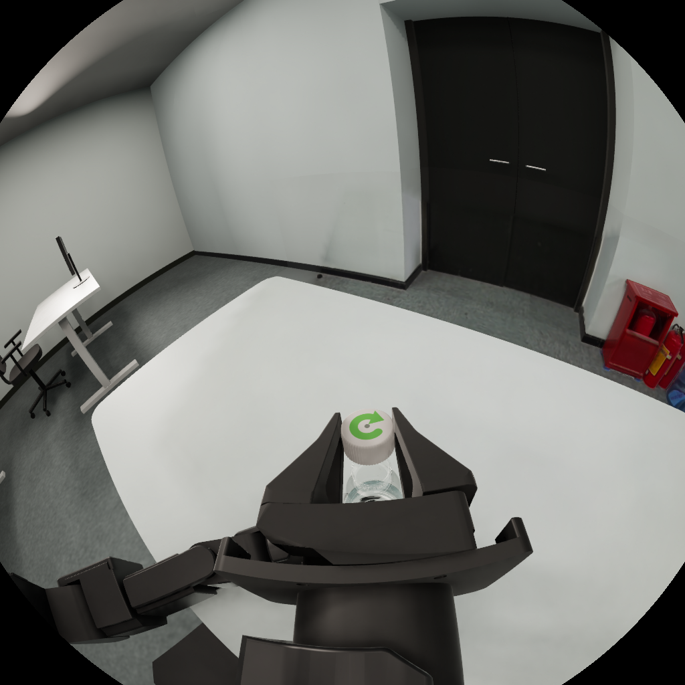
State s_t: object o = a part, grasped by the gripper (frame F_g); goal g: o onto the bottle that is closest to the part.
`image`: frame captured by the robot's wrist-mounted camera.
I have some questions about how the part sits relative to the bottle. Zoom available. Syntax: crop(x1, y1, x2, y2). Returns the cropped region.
crop(320, 390, 420, 490)
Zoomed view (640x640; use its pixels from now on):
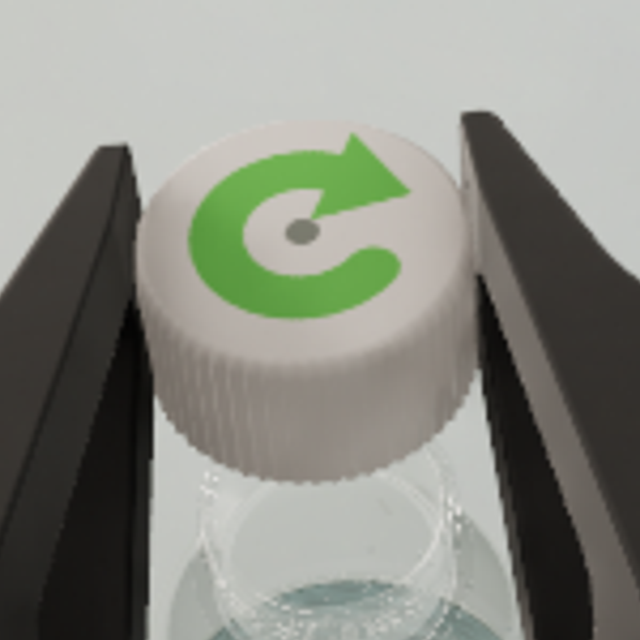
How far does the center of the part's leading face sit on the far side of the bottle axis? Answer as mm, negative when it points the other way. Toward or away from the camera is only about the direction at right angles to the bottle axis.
3
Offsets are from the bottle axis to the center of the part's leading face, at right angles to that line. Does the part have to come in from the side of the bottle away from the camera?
Yes
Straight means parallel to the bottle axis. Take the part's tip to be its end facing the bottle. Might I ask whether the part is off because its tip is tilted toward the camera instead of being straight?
Yes
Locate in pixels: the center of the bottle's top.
[327, 502]
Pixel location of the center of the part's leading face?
[314, 349]
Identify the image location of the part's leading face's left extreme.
[149, 365]
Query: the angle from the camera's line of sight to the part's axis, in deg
39 deg
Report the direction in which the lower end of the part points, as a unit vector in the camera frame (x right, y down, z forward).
[0.12, 0.86, 0.50]
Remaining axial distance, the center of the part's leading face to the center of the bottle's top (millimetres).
31 mm
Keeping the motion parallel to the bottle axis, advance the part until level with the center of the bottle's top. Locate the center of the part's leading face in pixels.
[327, 480]
